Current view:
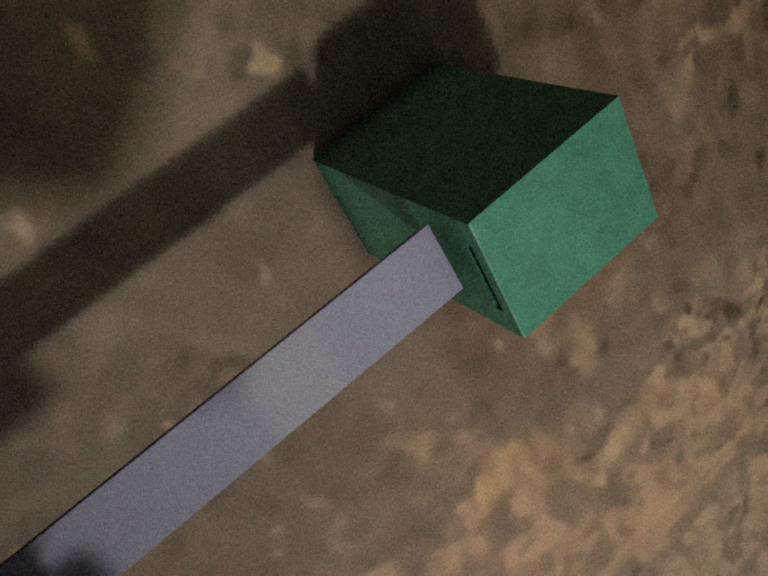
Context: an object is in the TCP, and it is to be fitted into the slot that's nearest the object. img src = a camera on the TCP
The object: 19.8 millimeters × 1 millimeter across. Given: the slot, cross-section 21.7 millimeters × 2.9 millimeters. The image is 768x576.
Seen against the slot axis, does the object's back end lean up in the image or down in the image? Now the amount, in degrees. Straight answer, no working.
Up, 1 degree
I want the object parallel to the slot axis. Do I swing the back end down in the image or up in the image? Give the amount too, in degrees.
Down, 1 degree
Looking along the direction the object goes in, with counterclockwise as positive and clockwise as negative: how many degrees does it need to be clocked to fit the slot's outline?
-5°
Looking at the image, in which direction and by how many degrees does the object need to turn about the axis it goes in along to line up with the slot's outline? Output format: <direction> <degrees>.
clockwise 5
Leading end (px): (445, 256)
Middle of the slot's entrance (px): (484, 278)
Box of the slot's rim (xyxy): [463, 243, 503, 312]
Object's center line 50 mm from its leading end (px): (279, 391)
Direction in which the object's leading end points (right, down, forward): [0.75, -0.61, 0.25]
